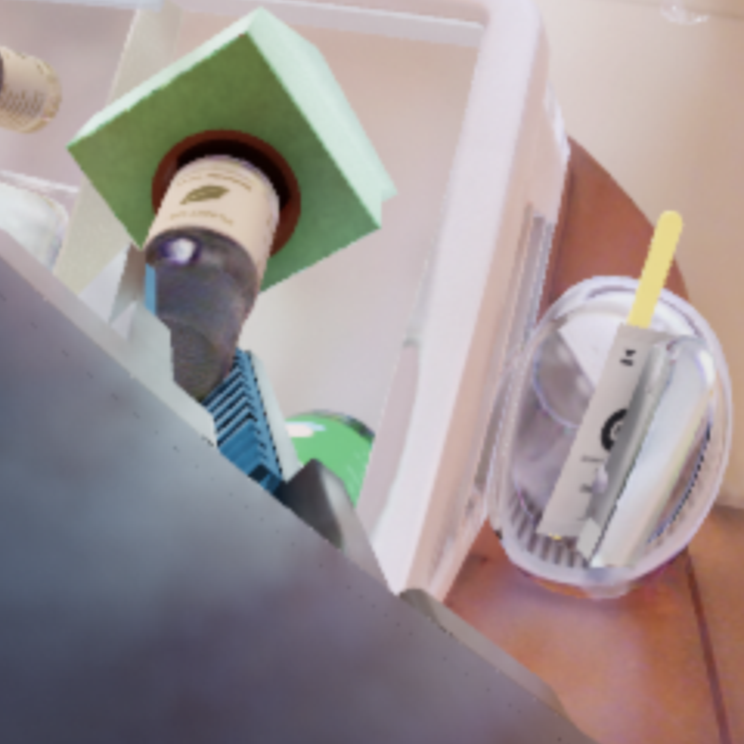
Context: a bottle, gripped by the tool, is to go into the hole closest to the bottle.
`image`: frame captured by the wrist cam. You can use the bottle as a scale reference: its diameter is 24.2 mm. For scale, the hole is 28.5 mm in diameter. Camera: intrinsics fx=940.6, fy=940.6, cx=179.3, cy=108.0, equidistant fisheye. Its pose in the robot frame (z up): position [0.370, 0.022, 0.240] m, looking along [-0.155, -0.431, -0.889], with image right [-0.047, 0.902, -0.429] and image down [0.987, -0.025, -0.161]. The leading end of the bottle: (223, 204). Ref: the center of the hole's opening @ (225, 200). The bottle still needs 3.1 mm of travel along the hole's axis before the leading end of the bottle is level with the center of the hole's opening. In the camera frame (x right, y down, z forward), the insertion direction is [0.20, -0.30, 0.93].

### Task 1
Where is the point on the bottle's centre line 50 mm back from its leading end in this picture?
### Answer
(176, 338)

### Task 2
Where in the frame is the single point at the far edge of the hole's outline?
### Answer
(204, 254)

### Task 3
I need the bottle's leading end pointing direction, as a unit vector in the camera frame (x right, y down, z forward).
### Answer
[0.20, -0.36, 0.91]

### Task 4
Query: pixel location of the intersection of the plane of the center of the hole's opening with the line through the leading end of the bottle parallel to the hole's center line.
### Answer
(225, 198)

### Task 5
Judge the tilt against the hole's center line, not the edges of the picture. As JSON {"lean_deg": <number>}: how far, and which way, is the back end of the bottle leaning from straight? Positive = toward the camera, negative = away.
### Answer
{"lean_deg": -3.7}

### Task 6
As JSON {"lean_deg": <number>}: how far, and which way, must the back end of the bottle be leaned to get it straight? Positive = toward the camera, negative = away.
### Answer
{"lean_deg": 3.7}

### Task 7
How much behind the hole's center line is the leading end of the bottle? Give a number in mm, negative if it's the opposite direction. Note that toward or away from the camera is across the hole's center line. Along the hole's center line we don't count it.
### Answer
-0.5

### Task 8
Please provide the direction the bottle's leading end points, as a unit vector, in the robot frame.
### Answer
[-0.51, -0.20, -0.84]

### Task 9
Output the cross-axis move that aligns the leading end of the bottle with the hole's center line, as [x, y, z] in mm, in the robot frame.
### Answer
[0.4, -0.2, -0.2]
